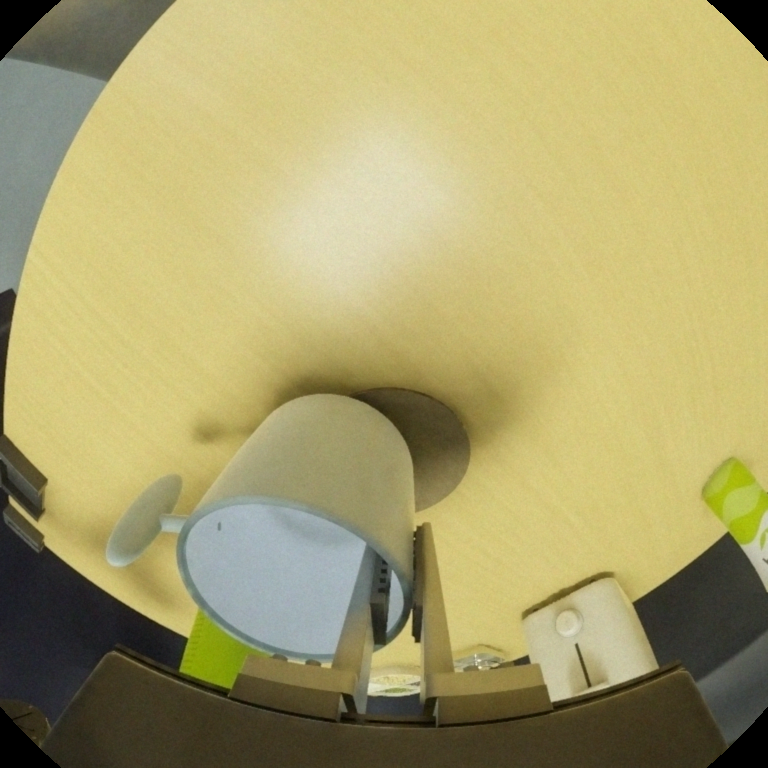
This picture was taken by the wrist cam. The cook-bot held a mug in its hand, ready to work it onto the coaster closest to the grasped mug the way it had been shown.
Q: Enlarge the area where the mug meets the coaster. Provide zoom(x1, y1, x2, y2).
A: zoom(160, 250, 630, 720)
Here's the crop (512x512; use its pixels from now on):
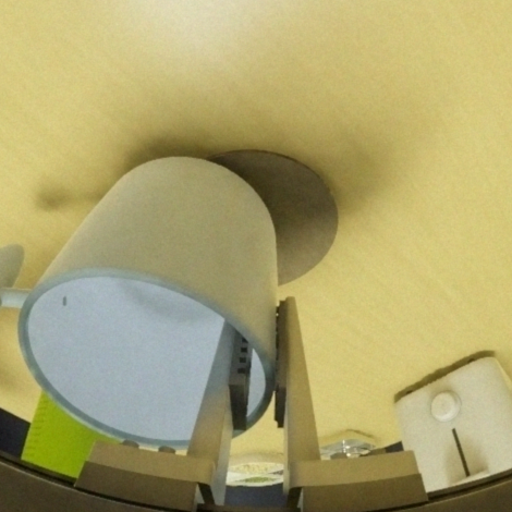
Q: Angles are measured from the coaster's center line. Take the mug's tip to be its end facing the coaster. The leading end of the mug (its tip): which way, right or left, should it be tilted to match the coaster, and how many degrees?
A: Left, 3°
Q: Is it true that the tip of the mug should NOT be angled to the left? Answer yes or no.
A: no
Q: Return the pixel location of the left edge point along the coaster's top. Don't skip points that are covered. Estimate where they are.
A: [155, 225]
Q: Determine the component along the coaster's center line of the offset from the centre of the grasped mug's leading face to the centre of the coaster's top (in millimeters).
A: 19
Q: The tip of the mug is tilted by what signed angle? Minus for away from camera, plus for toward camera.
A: -16°
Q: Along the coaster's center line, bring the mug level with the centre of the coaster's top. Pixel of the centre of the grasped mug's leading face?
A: [188, 219]
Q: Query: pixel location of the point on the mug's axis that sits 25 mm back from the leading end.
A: [175, 268]
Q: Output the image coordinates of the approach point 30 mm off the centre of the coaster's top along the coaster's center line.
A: [248, 272]
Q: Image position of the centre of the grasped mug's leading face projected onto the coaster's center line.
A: [248, 257]
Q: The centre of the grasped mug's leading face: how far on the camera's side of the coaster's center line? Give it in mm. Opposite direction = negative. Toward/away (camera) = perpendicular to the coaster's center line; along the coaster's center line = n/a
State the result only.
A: 7
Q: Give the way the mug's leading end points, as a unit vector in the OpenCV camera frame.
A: [0.01, -0.21, 0.98]
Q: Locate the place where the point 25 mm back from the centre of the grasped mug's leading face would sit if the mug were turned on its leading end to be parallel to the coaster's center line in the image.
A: [178, 280]
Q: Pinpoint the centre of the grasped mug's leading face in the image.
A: [184, 243]
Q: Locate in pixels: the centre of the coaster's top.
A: [247, 232]
